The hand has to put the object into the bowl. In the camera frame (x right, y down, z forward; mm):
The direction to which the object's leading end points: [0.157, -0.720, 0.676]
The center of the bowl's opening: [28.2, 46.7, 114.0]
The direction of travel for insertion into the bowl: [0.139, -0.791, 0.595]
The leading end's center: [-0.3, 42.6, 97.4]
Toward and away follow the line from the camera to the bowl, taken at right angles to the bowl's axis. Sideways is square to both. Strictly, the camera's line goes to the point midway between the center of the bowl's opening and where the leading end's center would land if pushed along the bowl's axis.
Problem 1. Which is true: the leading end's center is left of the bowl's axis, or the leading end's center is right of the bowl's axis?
left
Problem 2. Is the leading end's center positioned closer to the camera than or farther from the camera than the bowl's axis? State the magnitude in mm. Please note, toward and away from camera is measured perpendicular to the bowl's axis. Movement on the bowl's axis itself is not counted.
closer, 18 mm
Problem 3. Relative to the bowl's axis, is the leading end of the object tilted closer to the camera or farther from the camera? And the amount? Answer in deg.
farther, 6°
